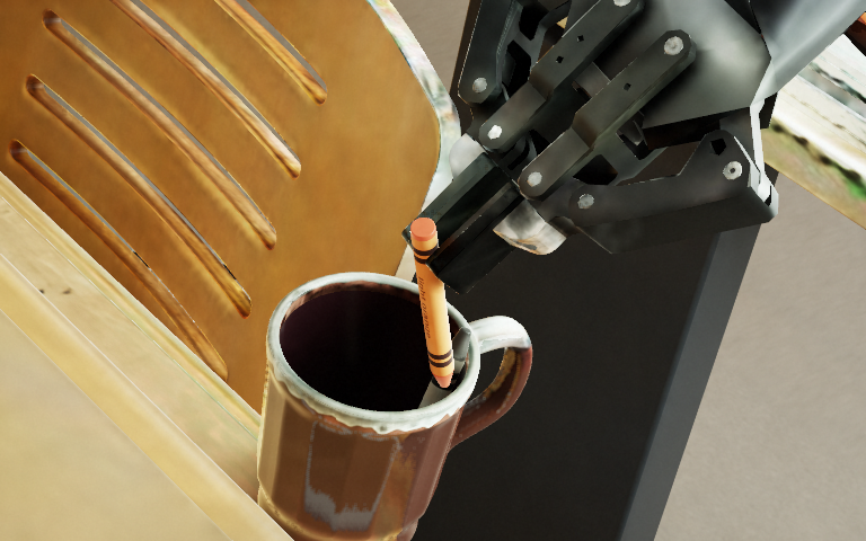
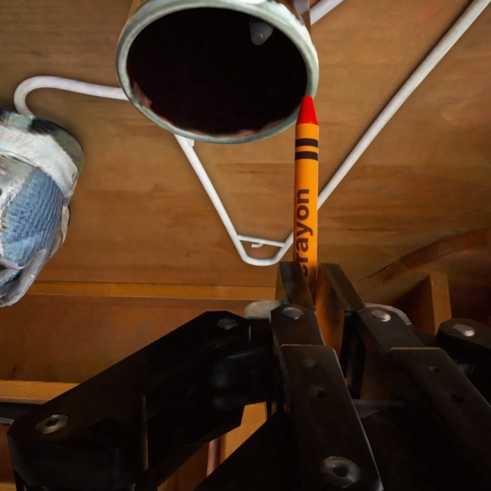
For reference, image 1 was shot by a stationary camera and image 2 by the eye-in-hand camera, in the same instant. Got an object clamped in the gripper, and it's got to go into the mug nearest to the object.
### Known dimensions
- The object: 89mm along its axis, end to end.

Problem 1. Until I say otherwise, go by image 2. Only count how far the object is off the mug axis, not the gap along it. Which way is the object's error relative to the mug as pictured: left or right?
Right

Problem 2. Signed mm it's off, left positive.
-33 mm

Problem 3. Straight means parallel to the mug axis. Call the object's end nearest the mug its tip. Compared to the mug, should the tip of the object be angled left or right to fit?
Right.

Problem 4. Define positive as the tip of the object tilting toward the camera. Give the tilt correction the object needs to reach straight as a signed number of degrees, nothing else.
-19.3

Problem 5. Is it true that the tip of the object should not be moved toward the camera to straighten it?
Yes

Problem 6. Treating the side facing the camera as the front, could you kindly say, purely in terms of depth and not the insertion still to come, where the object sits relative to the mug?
In front of it

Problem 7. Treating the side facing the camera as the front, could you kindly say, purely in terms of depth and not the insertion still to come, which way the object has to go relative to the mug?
Toward the back
